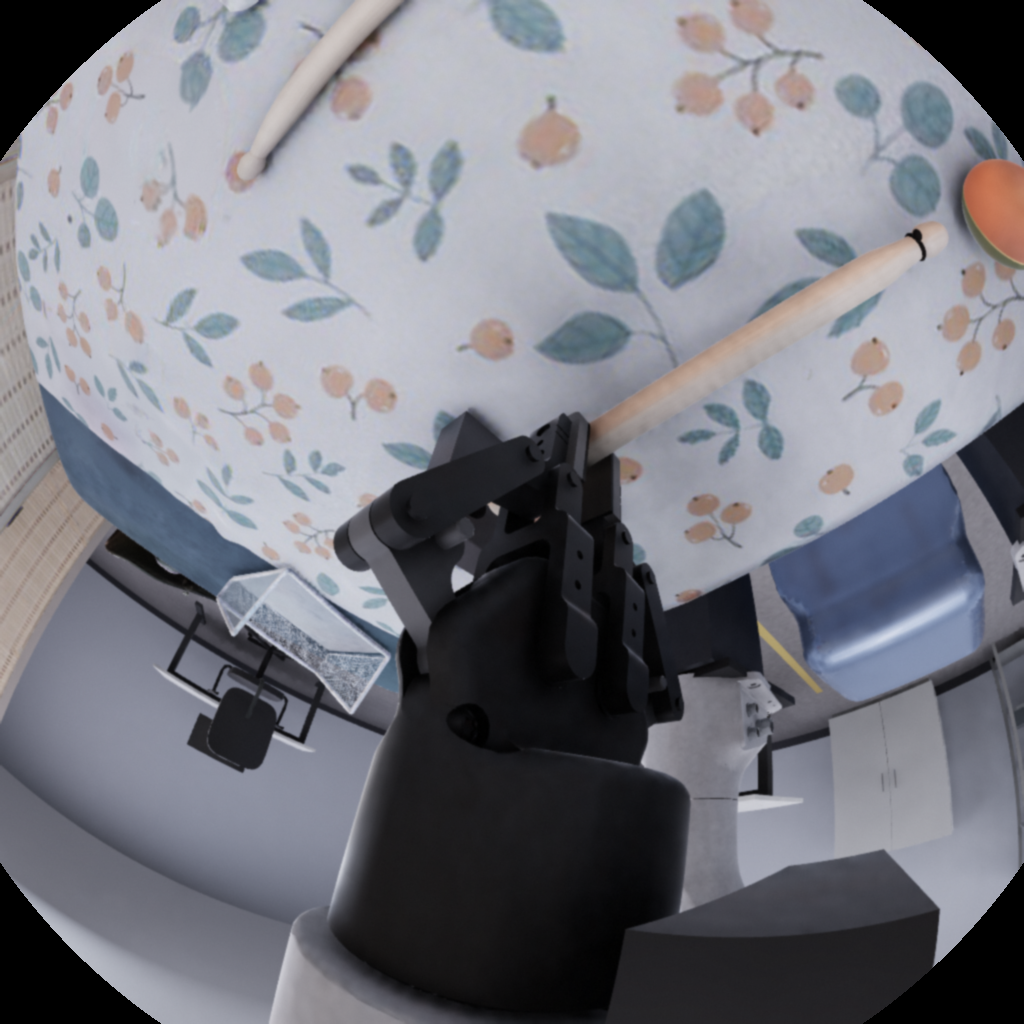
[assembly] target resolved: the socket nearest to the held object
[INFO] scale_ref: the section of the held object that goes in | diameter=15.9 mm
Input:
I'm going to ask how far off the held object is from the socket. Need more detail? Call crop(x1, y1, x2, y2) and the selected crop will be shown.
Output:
crop(410, 460, 520, 570)
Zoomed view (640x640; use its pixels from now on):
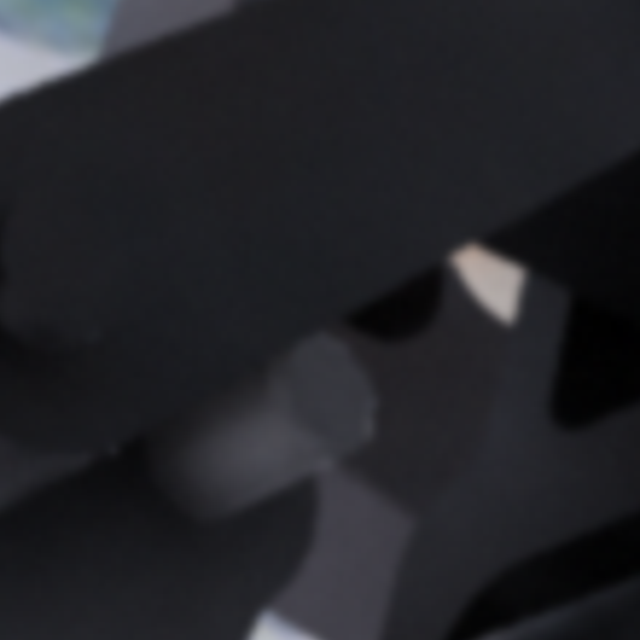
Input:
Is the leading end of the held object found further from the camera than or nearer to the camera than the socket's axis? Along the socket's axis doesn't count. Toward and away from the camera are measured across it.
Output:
Nearer
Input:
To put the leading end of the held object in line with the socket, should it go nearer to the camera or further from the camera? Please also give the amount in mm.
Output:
Further, 4.3 mm
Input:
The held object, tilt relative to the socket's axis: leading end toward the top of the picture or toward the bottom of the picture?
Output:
Down
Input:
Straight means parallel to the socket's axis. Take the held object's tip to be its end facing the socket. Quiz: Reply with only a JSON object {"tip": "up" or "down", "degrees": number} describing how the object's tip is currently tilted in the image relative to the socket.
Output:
{"tip": "down", "degrees": 4.1}
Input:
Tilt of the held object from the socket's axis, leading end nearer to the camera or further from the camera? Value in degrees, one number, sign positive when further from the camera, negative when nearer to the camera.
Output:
-6.4
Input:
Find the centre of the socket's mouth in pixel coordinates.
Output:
[368, 244]
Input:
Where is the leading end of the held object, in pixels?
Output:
[485, 263]
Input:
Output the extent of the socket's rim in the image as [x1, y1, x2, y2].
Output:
[289, 148, 443, 342]
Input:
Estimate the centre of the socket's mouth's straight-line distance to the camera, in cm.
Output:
20.6 cm
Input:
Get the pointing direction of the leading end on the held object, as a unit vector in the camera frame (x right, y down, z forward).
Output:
[-0.74, 0.45, 0.49]
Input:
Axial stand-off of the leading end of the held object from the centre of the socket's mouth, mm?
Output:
13.2 mm
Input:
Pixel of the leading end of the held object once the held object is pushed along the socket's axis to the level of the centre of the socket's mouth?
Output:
[371, 322]
